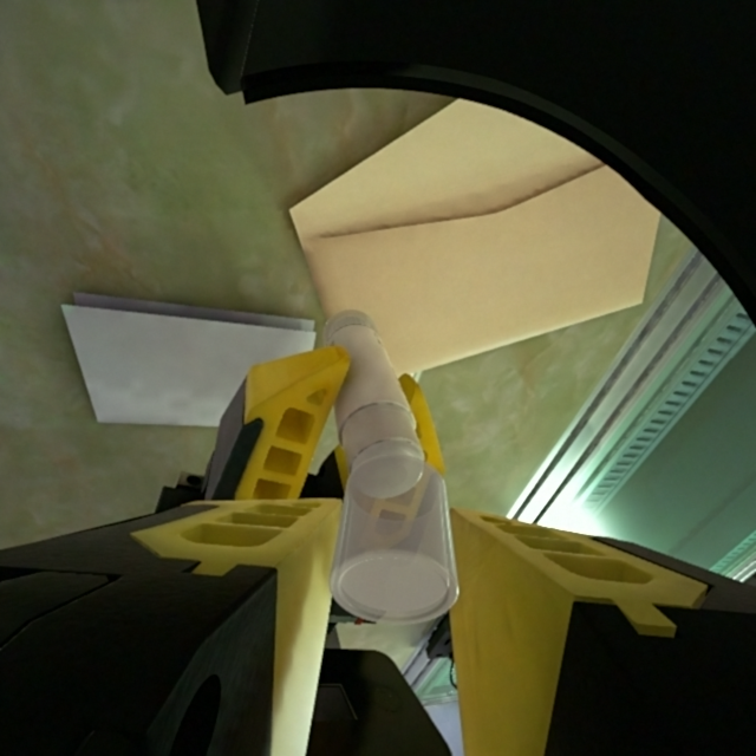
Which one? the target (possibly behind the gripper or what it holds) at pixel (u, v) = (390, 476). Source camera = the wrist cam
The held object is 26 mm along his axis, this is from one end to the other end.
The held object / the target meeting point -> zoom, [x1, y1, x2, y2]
[270, 370, 560, 660]
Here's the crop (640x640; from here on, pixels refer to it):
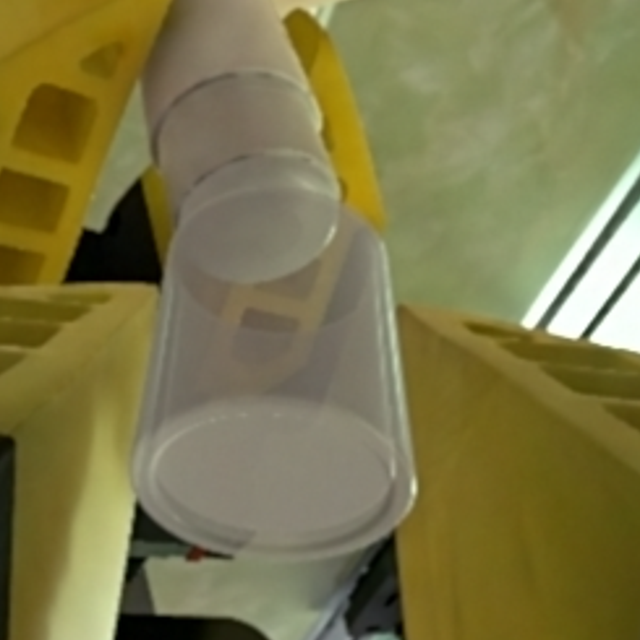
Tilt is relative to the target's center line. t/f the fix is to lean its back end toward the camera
false
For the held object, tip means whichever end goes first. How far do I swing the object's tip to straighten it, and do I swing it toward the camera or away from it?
6°, toward the camera
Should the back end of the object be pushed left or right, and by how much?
Right, 15°
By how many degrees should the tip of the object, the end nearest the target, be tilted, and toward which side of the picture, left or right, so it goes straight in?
15° to the left
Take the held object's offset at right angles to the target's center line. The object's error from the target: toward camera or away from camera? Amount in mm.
Toward camera, 3.6 mm.
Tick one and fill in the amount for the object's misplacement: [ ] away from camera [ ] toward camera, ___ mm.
Toward camera, 3.6 mm
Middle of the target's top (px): (265, 235)
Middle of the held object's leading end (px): (277, 265)
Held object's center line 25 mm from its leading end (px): (270, 476)
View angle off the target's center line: 50°
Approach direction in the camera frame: [-0.21, -0.54, 0.82]
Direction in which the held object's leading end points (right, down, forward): [0.06, -0.52, 0.85]
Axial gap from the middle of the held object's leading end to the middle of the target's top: 7.9 mm
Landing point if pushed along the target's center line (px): (261, 215)
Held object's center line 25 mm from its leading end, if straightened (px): (343, 476)
